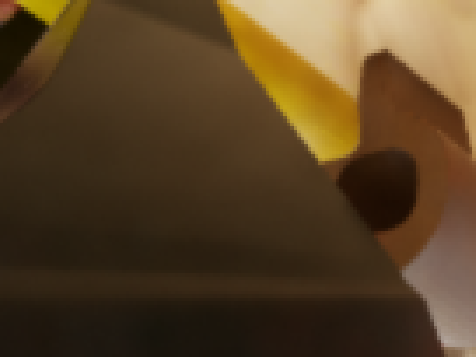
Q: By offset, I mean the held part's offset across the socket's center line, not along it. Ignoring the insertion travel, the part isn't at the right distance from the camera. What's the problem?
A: It's too far from the camera.
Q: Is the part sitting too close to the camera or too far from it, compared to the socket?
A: Too far
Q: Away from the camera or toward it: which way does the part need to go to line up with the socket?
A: toward
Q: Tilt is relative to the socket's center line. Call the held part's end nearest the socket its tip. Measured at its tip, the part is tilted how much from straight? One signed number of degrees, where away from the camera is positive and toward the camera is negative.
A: +15°
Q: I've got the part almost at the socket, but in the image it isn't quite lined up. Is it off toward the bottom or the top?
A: top
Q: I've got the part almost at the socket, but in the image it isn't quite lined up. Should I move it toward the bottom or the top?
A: bottom
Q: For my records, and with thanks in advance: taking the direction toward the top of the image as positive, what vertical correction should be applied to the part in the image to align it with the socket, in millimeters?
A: -5.4 mm
